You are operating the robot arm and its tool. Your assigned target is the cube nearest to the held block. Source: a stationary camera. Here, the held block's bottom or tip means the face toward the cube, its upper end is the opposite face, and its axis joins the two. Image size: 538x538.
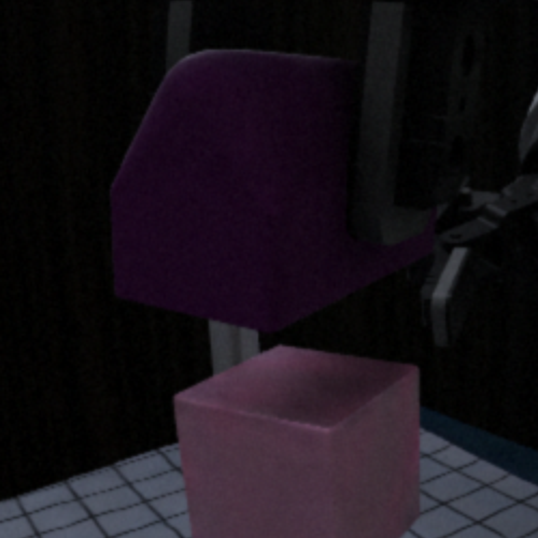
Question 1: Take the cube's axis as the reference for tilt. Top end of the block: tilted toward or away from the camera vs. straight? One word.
toward

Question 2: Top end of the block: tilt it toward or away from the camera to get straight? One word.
away

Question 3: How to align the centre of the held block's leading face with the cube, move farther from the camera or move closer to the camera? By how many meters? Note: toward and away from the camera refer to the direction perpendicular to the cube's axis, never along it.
closer, 0.0002 m

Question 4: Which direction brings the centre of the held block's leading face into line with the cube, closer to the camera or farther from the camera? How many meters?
closer, 0.0002 m

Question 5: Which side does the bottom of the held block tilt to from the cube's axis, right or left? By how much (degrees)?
left, 4°

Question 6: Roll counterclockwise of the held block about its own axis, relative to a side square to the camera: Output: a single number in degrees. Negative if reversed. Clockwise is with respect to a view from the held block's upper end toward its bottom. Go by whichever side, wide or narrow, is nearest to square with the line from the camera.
-30

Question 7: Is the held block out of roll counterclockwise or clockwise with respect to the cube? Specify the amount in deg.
counterclockwise, 2°

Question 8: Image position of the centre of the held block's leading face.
(292,270)

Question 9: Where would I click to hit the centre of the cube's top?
(300,379)

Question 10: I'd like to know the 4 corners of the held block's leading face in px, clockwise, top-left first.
(108,296), (304,229), (435,252), (272,336)

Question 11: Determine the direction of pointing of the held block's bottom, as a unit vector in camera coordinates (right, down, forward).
[-0.09, 0.94, 0.34]

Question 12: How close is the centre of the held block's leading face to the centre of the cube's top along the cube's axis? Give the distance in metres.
0.0206 m

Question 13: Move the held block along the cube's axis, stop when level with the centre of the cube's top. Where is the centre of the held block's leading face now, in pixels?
(296,378)

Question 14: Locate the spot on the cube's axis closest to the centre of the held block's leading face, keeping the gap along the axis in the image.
(295,270)
